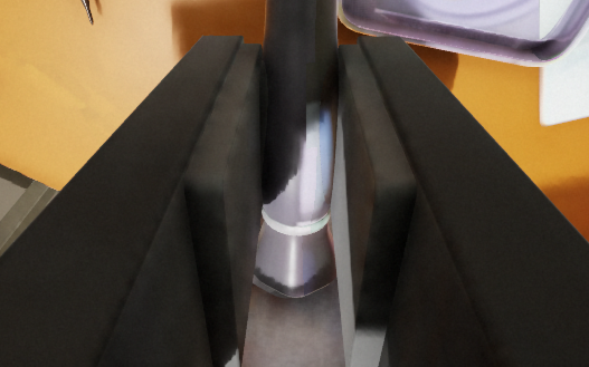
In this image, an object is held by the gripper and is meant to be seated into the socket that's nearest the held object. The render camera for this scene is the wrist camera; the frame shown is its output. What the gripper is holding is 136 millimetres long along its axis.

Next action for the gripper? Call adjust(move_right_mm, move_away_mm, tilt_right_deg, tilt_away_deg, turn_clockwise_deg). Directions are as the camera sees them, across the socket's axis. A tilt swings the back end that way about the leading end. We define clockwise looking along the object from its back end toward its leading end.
adjust(-1.9, 5.6, 0, -4, 0)
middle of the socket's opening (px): [286, 259]
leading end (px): [294, 264]
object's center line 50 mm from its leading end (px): [300, 22]

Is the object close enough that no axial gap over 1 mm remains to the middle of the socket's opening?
no
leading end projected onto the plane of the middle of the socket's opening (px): [294, 280]
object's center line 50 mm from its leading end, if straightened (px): [301, 29]
